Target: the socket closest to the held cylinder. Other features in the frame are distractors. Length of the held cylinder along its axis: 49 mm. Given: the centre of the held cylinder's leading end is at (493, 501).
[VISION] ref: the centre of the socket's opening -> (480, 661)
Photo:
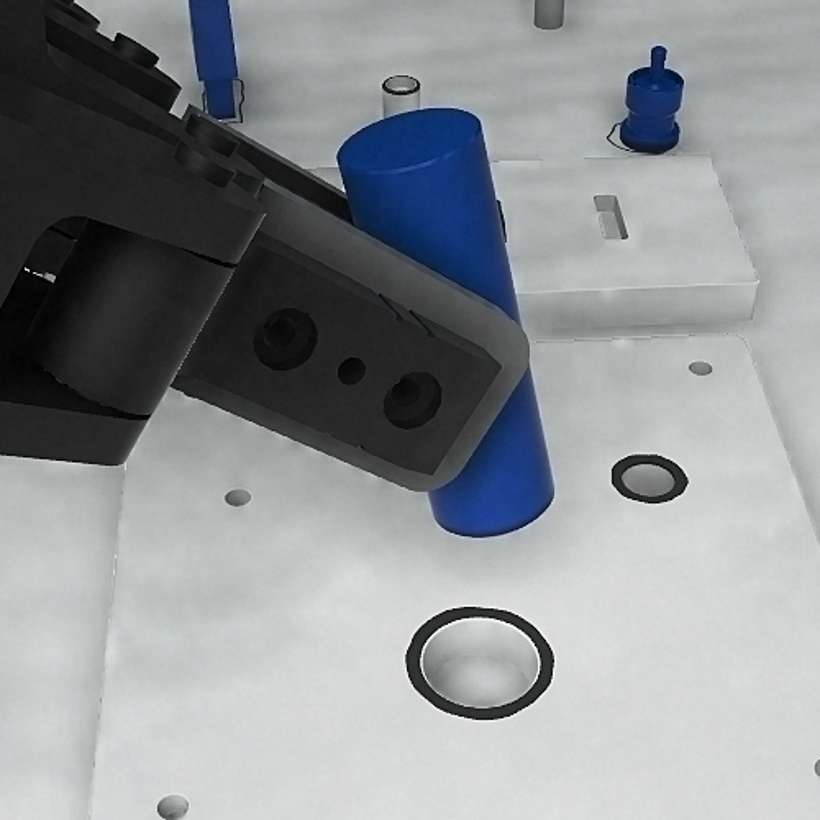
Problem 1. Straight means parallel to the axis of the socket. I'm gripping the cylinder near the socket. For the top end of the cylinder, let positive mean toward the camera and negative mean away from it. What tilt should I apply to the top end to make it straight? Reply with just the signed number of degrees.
6
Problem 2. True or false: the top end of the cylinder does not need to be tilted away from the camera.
True
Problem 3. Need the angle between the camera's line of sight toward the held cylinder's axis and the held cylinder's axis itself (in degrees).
55°
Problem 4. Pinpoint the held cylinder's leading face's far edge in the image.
(496, 465)
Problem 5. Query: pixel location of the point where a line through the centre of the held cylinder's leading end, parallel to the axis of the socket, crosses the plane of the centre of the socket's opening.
(486, 669)
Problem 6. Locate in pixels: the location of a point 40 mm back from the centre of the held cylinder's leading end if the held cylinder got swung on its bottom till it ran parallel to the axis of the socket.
(505, 227)
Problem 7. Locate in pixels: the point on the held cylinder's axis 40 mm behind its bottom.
(426, 215)
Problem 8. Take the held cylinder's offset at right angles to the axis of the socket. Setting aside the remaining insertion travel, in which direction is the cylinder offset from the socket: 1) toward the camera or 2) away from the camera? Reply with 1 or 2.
1
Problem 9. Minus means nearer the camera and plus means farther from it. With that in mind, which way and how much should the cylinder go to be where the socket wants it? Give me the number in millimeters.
+2 mm
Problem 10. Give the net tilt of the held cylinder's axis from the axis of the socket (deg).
14°
